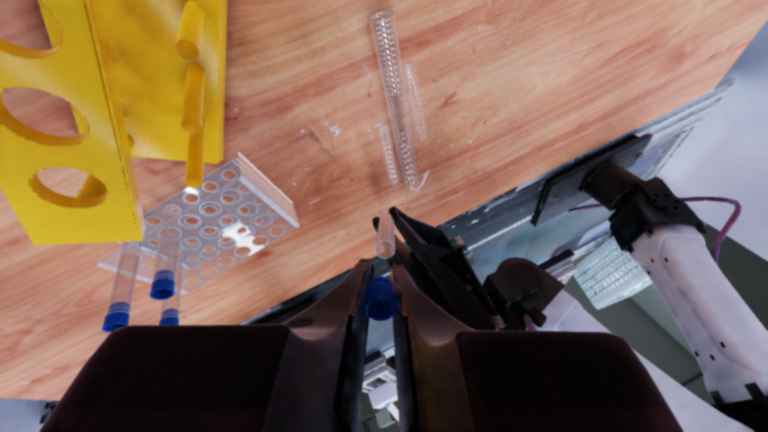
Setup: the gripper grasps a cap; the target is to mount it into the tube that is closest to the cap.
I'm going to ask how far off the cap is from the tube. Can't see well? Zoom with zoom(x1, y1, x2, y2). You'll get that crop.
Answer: zoom(330, 200, 440, 310)
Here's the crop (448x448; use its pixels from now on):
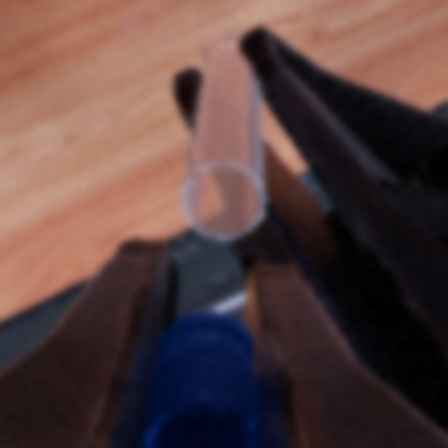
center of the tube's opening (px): (223, 201)
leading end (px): (207, 340)
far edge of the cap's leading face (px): (204, 375)
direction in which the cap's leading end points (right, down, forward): [0.02, -0.46, 0.89]
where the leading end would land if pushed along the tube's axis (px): (216, 221)
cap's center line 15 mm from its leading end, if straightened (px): (201, 416)
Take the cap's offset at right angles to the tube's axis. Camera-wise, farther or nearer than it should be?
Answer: Farther
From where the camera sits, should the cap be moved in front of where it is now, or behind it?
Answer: in front
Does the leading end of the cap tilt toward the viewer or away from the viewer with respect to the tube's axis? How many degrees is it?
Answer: toward, 10.2°
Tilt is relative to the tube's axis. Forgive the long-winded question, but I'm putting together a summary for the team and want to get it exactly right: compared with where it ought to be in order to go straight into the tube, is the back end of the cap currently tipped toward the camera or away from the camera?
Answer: Away
